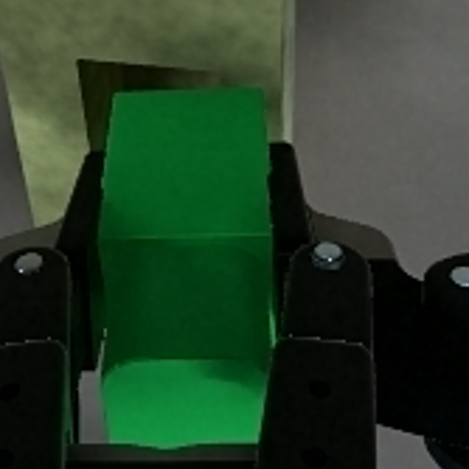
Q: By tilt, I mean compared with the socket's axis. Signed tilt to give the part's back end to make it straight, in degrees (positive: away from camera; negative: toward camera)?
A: +3°

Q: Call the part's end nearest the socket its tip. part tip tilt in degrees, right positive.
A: -10

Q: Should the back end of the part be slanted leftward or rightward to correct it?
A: It should be slanted leftward.

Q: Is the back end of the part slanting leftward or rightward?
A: It slants rightward.

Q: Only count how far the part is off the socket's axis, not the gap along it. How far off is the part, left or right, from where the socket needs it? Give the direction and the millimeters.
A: 10.3 mm right

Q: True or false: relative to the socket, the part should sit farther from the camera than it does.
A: True
